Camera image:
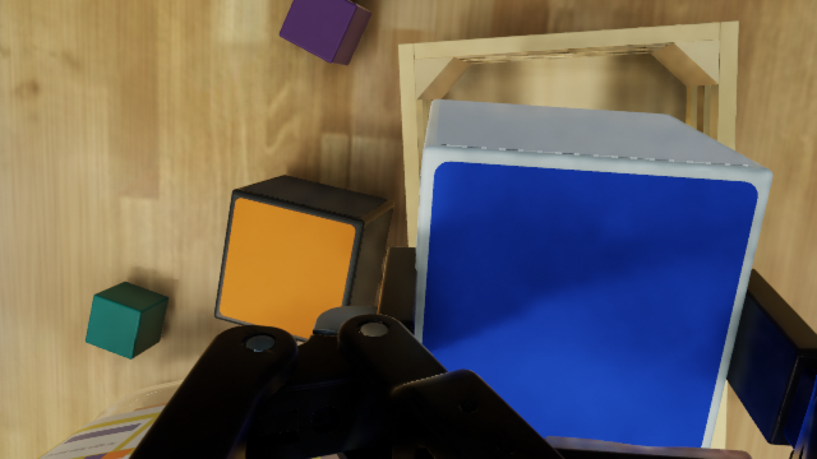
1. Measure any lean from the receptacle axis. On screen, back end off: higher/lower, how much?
Lower, 8°
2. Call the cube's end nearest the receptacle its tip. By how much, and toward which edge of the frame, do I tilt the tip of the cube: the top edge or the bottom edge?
8° toward the bottom edge
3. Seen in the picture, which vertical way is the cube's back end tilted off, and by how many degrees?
Down, 8°
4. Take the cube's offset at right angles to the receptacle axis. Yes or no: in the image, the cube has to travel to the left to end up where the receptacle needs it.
No
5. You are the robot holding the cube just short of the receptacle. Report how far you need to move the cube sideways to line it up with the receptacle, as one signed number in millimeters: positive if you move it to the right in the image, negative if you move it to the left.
+9.1 mm
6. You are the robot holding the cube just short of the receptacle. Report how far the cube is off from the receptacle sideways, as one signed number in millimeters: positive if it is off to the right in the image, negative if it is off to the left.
-9.1 mm
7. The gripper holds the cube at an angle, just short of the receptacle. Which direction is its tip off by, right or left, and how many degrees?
Left, 8 degrees
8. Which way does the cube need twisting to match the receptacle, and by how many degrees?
Counterclockwise, 7°
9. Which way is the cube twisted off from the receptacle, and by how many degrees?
Clockwise, 7°
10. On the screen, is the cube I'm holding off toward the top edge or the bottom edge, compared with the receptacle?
top
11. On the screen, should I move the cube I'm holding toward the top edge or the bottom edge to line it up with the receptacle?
bottom
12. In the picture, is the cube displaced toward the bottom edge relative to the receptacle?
No
